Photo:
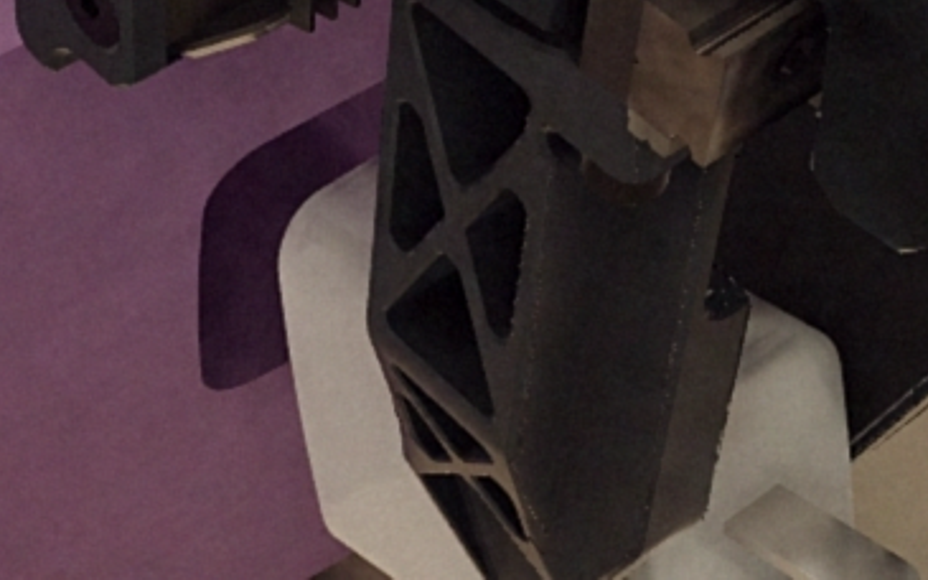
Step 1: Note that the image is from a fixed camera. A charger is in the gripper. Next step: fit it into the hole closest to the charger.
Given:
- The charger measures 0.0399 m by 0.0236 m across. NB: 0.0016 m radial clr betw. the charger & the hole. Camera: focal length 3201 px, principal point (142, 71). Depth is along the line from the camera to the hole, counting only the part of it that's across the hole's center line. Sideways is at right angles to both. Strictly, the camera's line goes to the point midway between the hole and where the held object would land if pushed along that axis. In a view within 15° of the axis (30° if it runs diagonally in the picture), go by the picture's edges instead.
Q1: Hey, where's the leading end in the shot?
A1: (393, 335)

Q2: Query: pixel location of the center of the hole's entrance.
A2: (321, 235)

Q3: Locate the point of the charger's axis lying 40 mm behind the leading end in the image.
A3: (712, 538)

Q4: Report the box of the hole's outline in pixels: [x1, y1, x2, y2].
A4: [197, 67, 448, 388]

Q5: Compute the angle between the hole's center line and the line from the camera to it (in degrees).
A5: 66°

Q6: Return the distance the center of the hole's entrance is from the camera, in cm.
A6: 29.3 cm

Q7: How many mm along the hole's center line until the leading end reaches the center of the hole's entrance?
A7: 10.4 mm

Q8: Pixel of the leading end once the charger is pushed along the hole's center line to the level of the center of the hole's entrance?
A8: (330, 250)

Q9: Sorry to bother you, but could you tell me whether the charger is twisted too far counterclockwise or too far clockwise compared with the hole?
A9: Clockwise

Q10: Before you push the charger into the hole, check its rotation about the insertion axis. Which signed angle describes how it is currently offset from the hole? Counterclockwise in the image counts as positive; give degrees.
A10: -6°

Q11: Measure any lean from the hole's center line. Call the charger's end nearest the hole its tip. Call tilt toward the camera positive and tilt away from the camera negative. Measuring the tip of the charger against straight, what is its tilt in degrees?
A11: -20°

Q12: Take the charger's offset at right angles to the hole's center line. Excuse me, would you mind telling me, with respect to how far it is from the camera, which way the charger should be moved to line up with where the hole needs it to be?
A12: Nearer the camera

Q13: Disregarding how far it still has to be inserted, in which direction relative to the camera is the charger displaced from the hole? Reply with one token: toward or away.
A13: away
